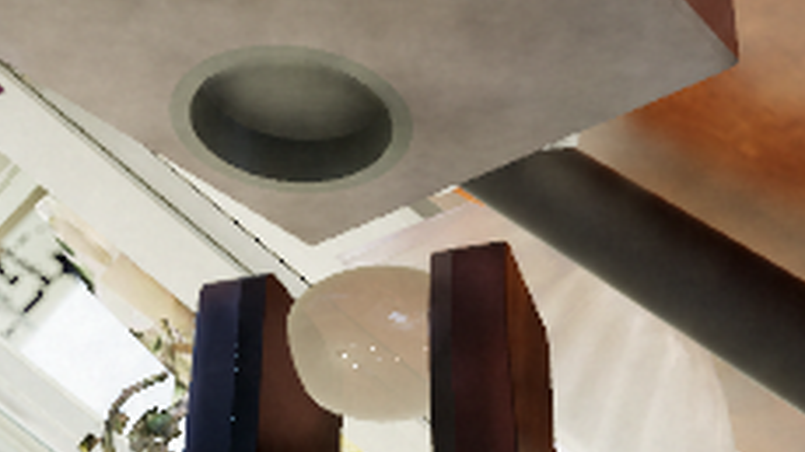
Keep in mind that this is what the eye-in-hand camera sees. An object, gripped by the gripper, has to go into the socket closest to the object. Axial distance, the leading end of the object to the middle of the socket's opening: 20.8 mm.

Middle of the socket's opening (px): (291, 125)
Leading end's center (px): (386, 309)
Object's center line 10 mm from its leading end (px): (381, 396)
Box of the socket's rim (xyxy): [190, 58, 393, 182]
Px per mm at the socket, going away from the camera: 5.7
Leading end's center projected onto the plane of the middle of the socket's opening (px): (398, 139)
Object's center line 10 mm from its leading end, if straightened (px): (379, 402)

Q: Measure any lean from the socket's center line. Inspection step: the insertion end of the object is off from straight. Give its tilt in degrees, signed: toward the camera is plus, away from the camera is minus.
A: -7°

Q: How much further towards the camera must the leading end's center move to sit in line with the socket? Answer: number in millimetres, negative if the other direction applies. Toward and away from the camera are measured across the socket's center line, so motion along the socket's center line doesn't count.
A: 0.5

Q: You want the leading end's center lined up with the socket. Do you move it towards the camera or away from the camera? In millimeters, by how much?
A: 0.5 mm towards
